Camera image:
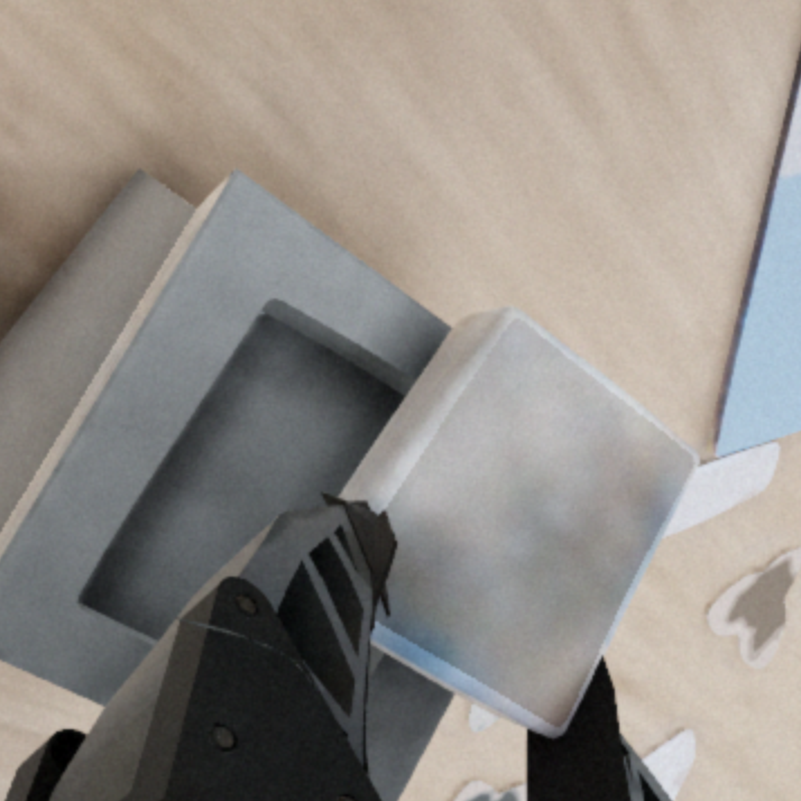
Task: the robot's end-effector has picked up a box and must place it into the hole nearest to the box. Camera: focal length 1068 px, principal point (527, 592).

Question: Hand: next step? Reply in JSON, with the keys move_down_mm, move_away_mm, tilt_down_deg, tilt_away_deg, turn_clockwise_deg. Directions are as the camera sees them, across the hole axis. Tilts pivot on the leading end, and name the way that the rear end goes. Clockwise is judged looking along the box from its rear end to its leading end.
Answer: {"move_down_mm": 4.5, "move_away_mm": -30.8, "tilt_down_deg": 2, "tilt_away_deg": -5, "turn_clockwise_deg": -4}
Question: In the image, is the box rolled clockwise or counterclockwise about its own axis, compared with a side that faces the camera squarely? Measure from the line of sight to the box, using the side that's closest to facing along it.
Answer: Clockwise
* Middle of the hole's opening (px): (305, 516)
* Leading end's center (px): (473, 515)
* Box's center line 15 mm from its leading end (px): (515, 518)
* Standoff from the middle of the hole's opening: 5.3 mm
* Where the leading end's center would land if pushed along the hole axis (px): (462, 514)
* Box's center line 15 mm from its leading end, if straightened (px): (509, 520)
